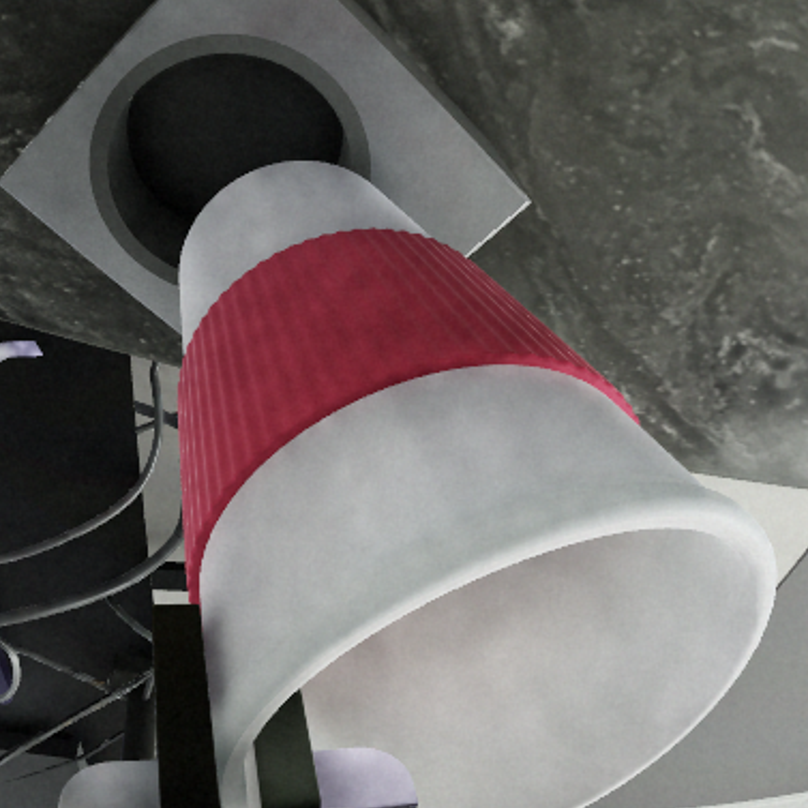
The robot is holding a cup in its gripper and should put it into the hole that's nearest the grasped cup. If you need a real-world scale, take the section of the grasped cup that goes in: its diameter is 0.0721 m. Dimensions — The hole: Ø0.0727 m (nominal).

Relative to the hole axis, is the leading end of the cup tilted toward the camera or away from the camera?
away
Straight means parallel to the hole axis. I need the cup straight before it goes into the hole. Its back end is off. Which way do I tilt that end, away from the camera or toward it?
Away from the camera.
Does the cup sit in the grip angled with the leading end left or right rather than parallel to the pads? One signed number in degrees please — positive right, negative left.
-4
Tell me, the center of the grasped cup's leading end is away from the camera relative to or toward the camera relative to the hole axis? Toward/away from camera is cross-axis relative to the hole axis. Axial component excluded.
away
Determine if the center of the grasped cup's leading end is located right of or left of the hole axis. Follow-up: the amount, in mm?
20.4 mm right
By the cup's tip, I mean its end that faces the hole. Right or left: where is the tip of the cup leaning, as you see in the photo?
left
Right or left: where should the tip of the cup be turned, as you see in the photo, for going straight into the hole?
right
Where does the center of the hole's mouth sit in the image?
(228, 173)
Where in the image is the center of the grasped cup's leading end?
(293, 268)
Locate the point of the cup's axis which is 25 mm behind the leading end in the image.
(312, 308)
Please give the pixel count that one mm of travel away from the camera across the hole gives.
3.1
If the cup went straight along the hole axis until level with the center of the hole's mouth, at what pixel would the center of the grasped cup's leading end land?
(292, 251)
